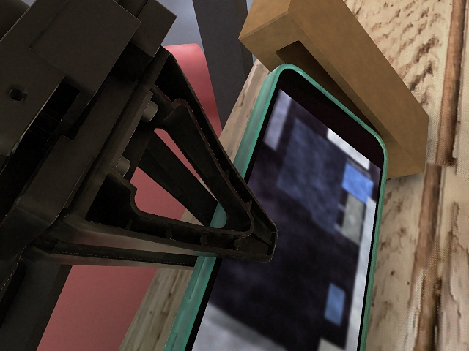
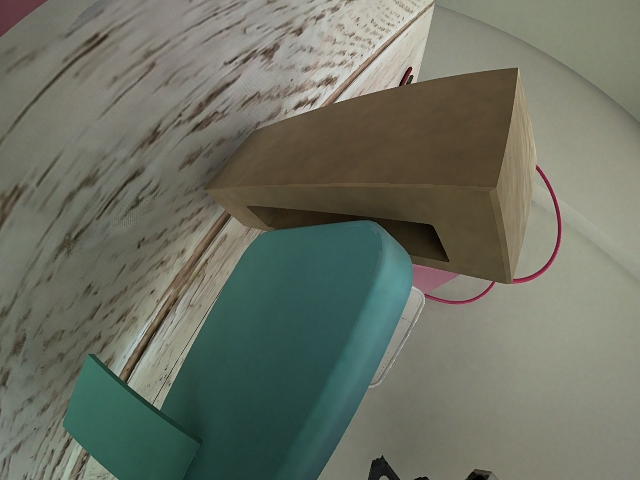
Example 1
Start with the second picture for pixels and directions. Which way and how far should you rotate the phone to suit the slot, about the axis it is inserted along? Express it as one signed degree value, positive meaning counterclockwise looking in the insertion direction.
-11°
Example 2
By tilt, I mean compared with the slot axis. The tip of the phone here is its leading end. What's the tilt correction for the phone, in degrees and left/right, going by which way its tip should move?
4° right
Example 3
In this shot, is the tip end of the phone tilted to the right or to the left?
It's tilted to the left.
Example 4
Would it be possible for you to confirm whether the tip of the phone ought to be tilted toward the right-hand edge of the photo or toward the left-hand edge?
It ought to be tilted toward the right-hand edge.
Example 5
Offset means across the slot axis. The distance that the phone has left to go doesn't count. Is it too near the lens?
Yes
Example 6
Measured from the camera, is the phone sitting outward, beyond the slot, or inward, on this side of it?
Inward
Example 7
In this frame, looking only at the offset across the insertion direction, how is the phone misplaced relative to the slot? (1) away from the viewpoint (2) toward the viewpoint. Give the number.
2
